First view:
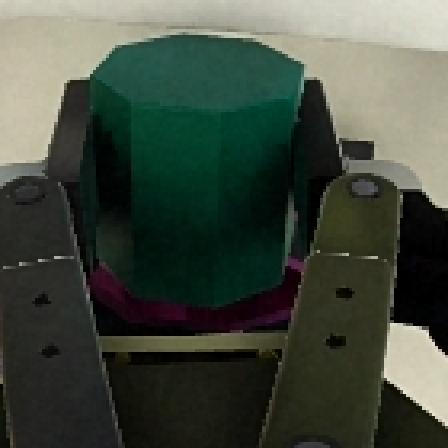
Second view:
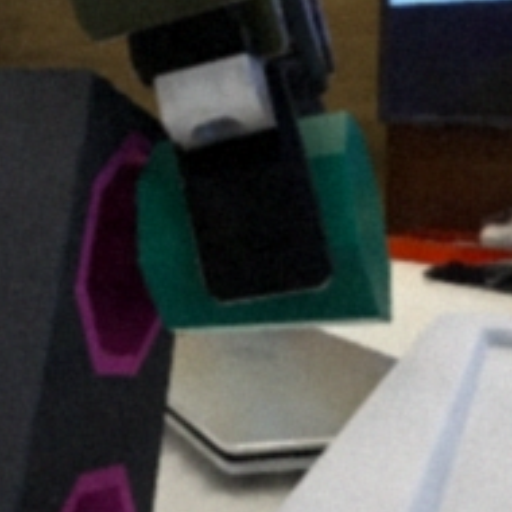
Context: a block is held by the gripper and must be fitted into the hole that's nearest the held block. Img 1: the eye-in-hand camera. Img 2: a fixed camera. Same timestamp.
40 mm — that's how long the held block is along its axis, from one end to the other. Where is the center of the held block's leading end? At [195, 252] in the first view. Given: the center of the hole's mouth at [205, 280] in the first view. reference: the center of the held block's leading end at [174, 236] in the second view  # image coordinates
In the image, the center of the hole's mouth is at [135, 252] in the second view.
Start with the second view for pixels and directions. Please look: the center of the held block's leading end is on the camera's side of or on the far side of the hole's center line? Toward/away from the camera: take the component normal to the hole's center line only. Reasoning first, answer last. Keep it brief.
The second view: leading end at [174, 236], hole at [135, 252]
The first view: leading end at [195, 252], hole at [205, 280]
Let g be the gap along the axis, d the offset away from the second view's camera, and s the offset downward in the second view
s ≈ -4.1 mm
In the second view it looks 7.7 mm out along the axis: 0.92 g + 0.4 d + 0.01 s = 7.7
In the first view it looks -2.0 mm across the axis (right is positive): -0.99 d + 0.1 s = -2.0
Solving: g = 7.7 mm, d = 1.6 mm
Answer: far side

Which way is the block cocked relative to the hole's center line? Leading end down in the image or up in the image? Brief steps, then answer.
Leading end at [174, 236]
30 mm back along its center line: [318, 221]
If it were straight, that would be at [320, 253]
The difference has a component of 31.7 px up in the image
At about 5.33 px/mm, that's 31.7 / 5.33 = 5.9 mm
Its rear end leans asin(5.9 / 30) = 11° that way, so its leading end points down in the image
Answer: down
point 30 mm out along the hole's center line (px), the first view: [208, 141]
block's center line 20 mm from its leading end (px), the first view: [197, 164]
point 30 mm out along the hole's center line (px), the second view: [276, 270]
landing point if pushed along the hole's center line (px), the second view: [140, 232]
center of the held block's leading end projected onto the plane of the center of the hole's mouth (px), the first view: [195, 287]

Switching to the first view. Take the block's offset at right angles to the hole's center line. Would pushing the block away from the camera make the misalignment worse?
No

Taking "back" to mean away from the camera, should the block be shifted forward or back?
back
